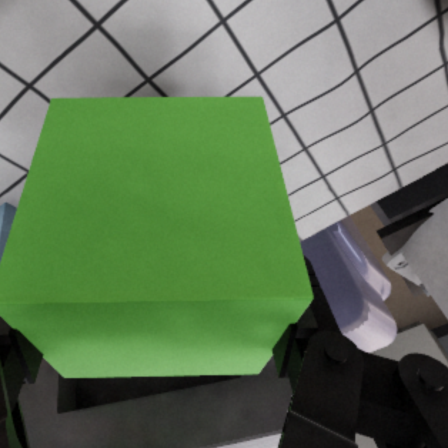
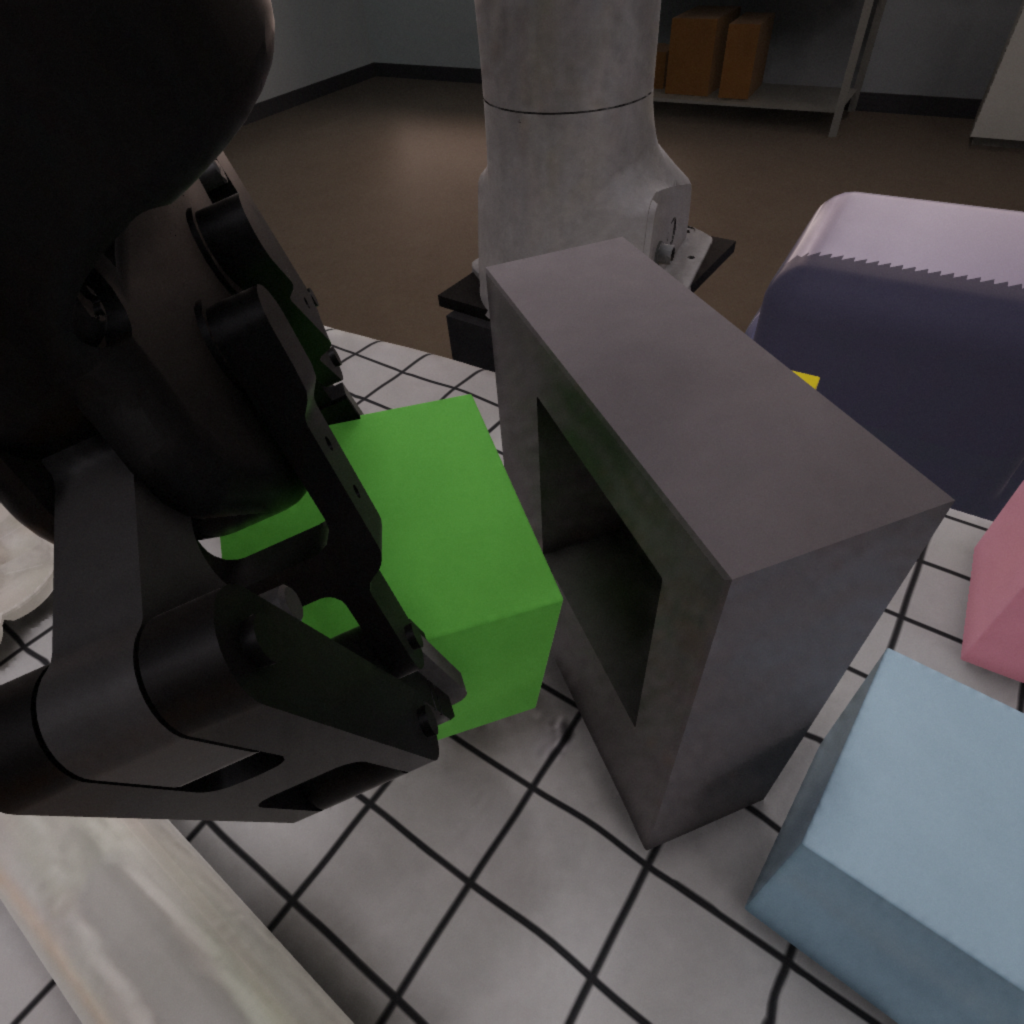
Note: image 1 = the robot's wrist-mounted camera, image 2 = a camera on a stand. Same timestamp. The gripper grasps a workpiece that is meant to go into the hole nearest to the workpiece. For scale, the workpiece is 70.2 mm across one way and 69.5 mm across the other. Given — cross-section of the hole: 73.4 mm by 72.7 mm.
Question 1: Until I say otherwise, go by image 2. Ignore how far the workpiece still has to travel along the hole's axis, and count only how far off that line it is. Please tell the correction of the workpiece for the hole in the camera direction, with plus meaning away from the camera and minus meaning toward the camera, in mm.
-5.0 mm

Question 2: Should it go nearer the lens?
Yes

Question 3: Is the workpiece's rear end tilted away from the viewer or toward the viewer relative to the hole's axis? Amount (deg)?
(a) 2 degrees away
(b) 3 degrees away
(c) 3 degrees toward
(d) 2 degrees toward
c

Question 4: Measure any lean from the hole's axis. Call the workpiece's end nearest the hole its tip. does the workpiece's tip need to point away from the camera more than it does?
no

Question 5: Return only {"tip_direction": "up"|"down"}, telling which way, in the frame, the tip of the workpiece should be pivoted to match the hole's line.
{"tip_direction": "up"}

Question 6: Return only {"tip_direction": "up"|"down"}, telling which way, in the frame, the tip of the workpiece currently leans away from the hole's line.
{"tip_direction": "down"}

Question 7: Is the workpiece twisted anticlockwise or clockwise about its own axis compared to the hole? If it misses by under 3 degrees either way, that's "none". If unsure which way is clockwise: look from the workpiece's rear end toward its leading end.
Clockwise

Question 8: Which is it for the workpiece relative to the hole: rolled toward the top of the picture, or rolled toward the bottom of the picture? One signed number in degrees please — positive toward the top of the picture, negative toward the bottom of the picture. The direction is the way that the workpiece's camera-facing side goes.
-9
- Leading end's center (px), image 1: x=162, y=284
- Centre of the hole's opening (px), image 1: x=142, y=307
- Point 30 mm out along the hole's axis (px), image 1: x=135, y=275
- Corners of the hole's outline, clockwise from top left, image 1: x=63, y=253, x=203, y=231, x=242, y=377, x=56, y=414
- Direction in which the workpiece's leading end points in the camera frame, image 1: [-0.01, 0.63, 0.77]
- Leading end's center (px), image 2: x=505, y=557
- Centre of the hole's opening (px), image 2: x=586, y=563
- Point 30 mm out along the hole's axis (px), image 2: x=491, y=595
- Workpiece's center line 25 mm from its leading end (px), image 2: x=424, y=578
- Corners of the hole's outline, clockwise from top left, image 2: x=536, y=395, x=662, y=578, x=635, y=728, x=543, y=554
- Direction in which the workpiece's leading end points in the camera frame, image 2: [0.94, -0.23, 0.24]
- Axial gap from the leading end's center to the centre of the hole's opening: 21.7 mm
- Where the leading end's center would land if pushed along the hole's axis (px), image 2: x=572, y=535
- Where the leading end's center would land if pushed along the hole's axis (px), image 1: x=165, y=307
